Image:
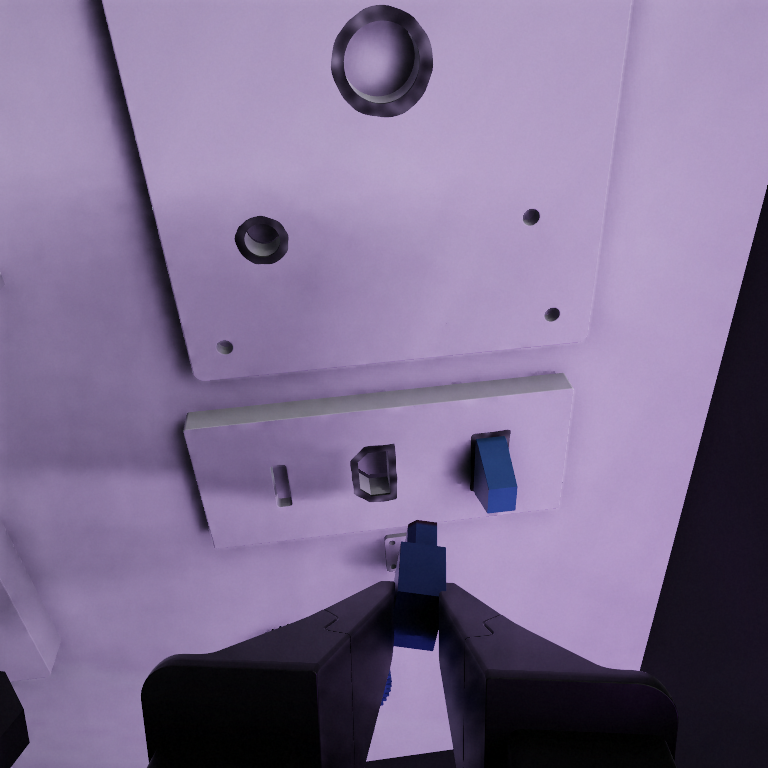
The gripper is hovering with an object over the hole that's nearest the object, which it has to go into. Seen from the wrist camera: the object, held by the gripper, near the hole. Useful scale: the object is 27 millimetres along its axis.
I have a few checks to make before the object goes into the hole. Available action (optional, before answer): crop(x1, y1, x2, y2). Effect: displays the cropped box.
crop(270, 400, 530, 660)
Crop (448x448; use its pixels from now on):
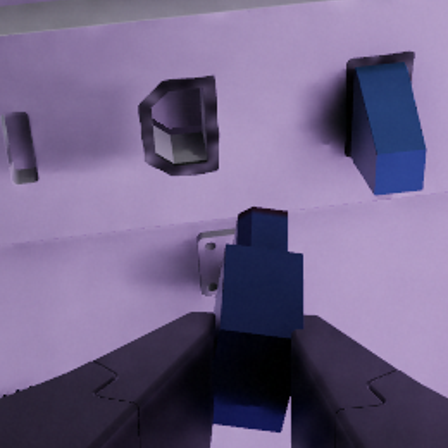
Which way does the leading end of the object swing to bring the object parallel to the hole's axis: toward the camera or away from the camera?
Toward
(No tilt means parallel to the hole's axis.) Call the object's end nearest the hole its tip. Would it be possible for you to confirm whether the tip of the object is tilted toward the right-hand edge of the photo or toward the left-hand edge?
It is tilted toward the right-hand edge.
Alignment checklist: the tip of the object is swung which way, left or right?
right
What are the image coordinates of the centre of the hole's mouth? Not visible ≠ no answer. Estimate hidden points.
(179, 128)
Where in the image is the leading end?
(256, 244)
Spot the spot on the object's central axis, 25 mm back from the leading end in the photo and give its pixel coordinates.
(251, 373)
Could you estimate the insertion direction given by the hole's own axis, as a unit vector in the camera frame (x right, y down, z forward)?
[-0.11, -0.55, 0.82]
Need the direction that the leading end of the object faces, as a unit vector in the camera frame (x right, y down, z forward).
[0.07, -0.55, 0.83]
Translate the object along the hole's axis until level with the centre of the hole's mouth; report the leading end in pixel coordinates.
(231, 121)
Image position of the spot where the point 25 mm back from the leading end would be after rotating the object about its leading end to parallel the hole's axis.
(283, 373)
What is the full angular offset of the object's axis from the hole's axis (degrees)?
10 deg
